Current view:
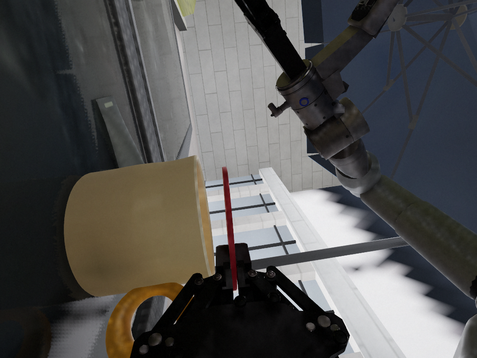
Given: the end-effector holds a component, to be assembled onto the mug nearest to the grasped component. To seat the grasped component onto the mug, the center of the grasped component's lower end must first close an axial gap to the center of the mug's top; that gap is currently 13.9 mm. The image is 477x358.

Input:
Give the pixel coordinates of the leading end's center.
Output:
(226, 226)
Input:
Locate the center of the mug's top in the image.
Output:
(206, 216)
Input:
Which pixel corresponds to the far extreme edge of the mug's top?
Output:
(209, 217)
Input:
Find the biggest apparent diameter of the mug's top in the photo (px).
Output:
127
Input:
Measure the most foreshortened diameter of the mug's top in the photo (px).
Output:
8
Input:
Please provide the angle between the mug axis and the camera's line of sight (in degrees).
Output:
86
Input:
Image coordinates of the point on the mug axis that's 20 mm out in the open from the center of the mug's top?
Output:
(233, 212)
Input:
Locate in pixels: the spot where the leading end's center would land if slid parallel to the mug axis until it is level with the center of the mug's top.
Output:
(208, 229)
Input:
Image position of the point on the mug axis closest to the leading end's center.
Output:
(225, 213)
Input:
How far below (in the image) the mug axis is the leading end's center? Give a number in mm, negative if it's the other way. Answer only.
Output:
+9.6
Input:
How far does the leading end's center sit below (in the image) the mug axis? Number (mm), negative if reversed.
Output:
+9.6
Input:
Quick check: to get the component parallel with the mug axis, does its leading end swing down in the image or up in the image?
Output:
Down
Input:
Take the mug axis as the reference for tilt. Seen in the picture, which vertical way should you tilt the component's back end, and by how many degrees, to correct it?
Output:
Up, 3°
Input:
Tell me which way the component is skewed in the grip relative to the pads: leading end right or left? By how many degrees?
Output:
Unclear from this view: probably between 112 deg left and 61 deg left. I'd look again from closer, or from another side.
